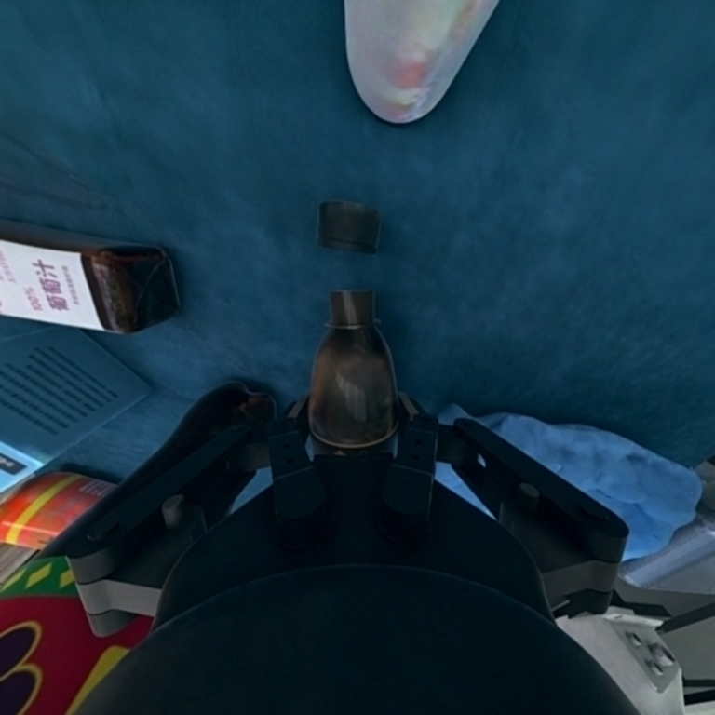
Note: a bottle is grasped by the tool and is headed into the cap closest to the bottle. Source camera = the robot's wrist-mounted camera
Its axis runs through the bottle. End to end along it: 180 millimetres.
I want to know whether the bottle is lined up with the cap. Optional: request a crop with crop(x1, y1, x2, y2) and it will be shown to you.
crop(250, 200, 480, 430)
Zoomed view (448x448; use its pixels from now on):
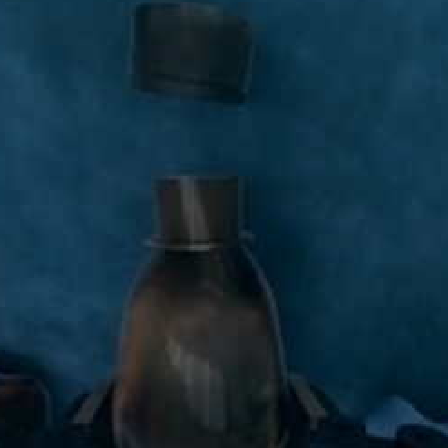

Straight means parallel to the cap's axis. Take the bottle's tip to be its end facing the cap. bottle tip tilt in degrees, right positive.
-8

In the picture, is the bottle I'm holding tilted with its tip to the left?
Yes

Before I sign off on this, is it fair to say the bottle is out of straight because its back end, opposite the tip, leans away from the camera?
No

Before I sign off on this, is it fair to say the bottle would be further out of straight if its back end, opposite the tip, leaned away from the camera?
No

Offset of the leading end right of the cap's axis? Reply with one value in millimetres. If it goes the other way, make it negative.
5.1
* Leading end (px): [197, 176]
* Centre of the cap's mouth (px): [186, 97]
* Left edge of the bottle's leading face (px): [152, 177]
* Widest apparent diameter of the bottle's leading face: 89 px
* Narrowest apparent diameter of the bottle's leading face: 1 px
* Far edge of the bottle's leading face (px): [197, 176]
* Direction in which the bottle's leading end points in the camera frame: [-0.02, -0.95, -0.31]
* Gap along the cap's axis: 19.4 mm
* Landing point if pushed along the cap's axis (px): [206, 100]
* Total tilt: 12°
